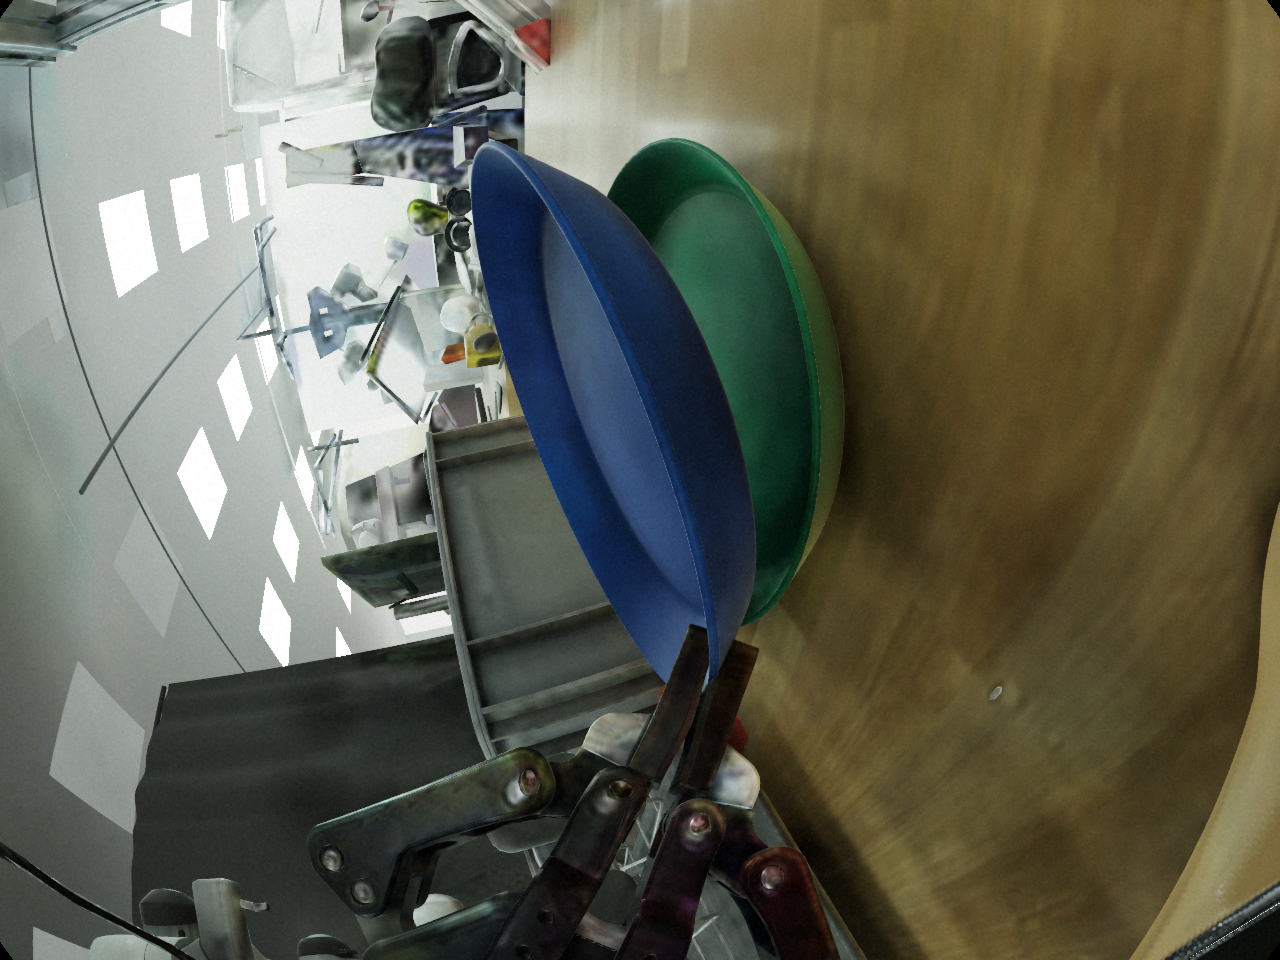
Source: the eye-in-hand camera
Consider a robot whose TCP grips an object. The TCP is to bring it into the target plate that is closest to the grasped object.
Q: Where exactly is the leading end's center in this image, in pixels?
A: x=627, y=411

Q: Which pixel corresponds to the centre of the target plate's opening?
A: x=658, y=389

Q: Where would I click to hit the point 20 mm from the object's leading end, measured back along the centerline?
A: x=572, y=433

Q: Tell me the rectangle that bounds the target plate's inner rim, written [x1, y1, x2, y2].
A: [588, 144, 810, 623]

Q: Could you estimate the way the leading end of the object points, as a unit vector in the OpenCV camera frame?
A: [0.89, -0.38, 0.25]

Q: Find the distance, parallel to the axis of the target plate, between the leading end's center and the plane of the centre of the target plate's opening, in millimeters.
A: 21.0 mm

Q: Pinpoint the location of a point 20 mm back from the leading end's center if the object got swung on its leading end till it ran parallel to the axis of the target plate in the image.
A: x=569, y=420

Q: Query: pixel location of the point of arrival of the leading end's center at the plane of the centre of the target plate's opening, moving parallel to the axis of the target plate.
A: x=684, y=402

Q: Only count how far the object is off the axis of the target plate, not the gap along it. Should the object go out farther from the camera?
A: Yes

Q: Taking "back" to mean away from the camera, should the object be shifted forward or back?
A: back

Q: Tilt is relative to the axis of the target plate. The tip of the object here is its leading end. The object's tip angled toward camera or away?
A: toward

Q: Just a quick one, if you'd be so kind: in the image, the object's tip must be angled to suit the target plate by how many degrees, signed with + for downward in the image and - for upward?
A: +12°

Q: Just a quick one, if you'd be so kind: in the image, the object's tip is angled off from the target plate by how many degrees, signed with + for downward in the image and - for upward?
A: -12°

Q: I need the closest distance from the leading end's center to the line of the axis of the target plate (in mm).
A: 21.7 mm
